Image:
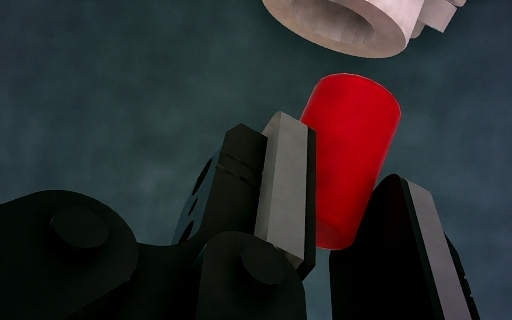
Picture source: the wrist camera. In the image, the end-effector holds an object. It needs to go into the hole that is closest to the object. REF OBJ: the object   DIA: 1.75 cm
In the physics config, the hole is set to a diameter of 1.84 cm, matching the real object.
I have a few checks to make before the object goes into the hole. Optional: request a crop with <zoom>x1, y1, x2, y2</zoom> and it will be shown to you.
<zoom>222, 0, 512, 290</zoom>
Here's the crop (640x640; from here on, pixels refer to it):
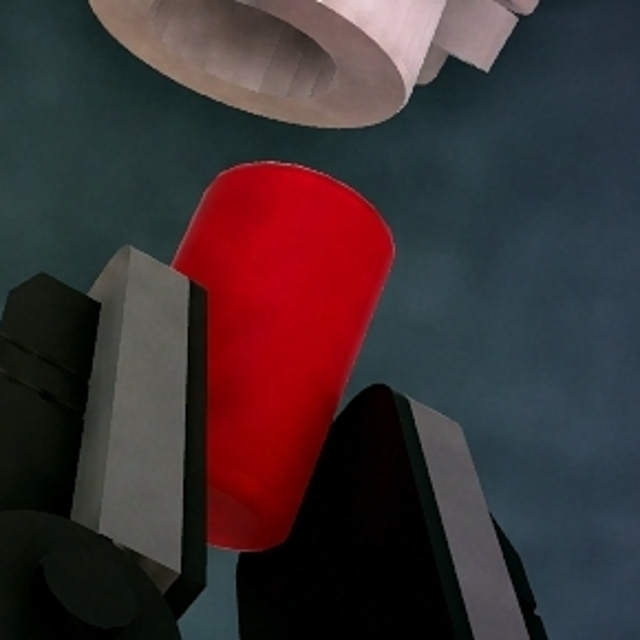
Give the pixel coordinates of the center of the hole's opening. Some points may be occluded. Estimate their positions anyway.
x=242, y=48
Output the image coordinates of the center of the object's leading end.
x=301, y=218
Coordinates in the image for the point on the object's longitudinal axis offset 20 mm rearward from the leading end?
x=221, y=409
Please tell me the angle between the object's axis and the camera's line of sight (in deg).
58 degrees
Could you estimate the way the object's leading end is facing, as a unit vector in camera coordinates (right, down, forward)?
[0.40, -0.83, 0.39]
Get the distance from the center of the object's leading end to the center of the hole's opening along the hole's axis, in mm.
13.3 mm
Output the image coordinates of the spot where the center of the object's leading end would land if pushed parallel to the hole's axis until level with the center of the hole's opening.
x=353, y=85
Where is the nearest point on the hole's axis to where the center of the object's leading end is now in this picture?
x=189, y=178
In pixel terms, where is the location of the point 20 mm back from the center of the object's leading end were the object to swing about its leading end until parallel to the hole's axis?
x=220, y=427
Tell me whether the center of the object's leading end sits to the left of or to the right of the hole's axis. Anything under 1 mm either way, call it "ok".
Right
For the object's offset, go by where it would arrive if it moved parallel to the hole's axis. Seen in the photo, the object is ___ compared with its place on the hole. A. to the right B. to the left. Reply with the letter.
A
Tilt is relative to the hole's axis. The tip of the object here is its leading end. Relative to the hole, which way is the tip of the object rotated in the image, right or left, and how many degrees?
Right, 2 degrees
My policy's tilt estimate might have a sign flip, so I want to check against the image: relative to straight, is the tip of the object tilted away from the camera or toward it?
The tip is tilted away from the camera.
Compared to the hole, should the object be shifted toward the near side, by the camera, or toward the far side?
Toward the far side, 0.9 mm.
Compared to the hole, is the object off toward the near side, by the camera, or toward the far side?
Toward the near side, 0.9 mm.
